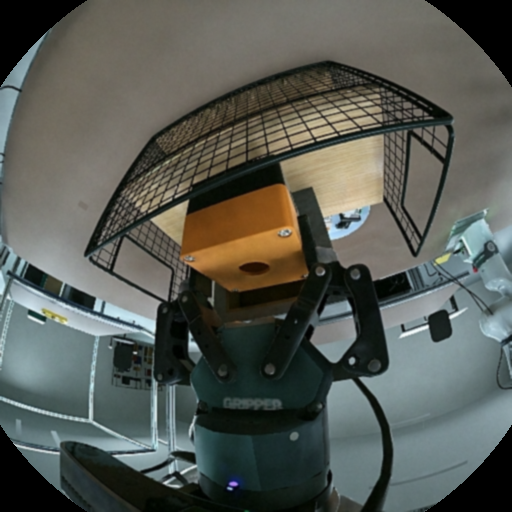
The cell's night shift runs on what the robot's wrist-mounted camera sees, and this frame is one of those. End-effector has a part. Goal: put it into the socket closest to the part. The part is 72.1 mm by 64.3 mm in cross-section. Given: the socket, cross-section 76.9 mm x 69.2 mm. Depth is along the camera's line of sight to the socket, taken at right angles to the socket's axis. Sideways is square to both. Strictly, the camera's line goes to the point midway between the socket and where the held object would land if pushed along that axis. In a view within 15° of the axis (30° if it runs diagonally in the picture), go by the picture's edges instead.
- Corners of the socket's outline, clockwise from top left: (229, 246), (301, 225), (315, 292), (228, 309)
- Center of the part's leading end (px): (267, 252)

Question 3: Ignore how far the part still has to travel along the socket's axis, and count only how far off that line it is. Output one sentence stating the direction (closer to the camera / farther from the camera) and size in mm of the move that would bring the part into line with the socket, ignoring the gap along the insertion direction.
Move it 7.4 mm closer to the camera.

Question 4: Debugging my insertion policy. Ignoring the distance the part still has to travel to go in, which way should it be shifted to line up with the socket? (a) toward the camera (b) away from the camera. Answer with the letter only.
a
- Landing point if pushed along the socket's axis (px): (269, 255)
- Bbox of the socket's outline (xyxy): [228, 225, 315, 309]
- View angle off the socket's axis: 35°
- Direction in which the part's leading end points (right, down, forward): [0.36, 0.43, 0.83]
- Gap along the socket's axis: 5.3 mm
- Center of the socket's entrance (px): (266, 266)

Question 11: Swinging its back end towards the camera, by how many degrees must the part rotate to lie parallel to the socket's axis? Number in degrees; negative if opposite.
-5

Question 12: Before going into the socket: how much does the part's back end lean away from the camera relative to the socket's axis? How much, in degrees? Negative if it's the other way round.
-5
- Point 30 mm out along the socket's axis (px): (253, 249)
